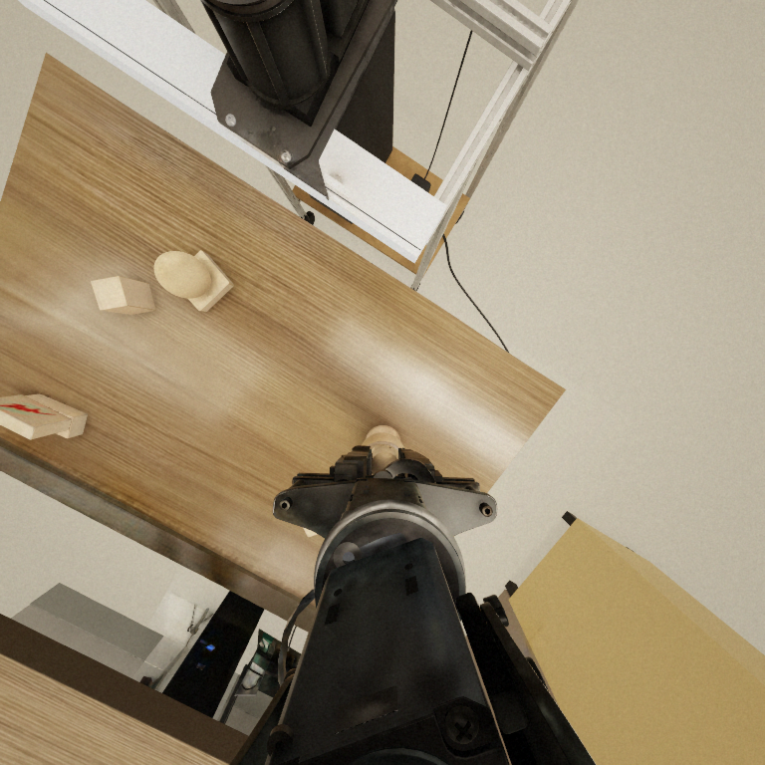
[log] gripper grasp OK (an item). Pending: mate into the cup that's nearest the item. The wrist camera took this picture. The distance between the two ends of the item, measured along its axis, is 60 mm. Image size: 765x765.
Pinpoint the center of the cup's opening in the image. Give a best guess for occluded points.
(381, 465)
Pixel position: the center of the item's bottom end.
(383, 460)
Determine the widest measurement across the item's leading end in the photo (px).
29
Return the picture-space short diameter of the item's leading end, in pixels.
27
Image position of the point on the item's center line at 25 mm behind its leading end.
(383, 462)
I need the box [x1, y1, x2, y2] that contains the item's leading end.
[369, 446, 396, 474]
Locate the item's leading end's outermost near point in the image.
(383, 446)
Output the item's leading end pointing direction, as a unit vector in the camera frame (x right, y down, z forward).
[-0.02, 0.24, 0.97]
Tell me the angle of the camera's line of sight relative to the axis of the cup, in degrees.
28
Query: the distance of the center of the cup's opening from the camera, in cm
23.2 cm
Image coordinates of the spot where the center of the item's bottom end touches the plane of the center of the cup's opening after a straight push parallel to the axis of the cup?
(383, 456)
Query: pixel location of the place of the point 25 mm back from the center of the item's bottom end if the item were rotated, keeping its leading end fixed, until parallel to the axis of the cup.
(382, 475)
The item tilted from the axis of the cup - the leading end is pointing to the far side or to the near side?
far side
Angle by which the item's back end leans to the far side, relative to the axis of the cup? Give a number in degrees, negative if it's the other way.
-23
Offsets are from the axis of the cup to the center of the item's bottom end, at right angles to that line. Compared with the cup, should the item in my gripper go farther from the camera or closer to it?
It should go farther from the camera.
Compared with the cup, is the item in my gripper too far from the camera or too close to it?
It's too close to the camera.
